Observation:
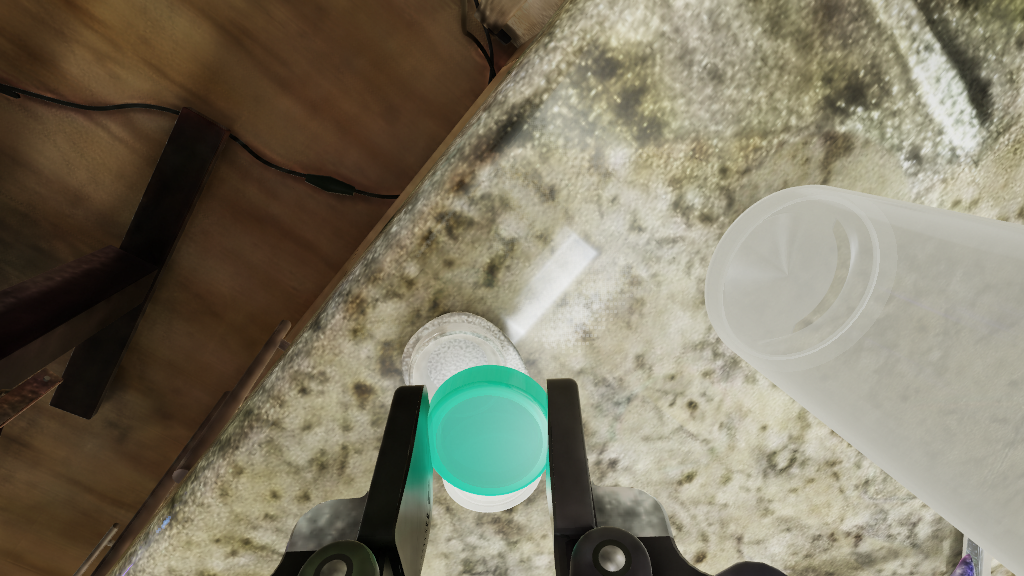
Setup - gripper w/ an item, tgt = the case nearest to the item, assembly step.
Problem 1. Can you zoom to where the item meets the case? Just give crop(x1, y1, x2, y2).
crop(350, 220, 620, 490)
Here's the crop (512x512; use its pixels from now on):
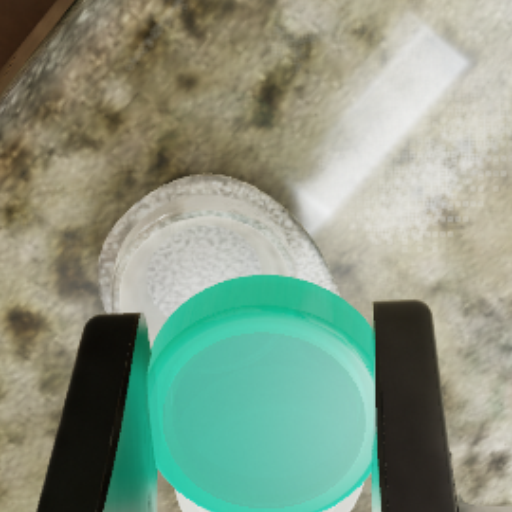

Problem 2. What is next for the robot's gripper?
Tilt the item's back end 9° to the right and 3° away from the viewer, pivoting on its leading end. Shift the item 6.5 mm to the left and 1.7 mm toward the viewer. Then slide it straight on.
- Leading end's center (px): [267, 384]
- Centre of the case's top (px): [206, 295]
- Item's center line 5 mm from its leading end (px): [265, 406]
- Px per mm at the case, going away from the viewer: 6.0
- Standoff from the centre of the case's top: 22.4 mm
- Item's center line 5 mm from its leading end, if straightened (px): [272, 407]
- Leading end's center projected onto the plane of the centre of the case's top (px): [251, 298]
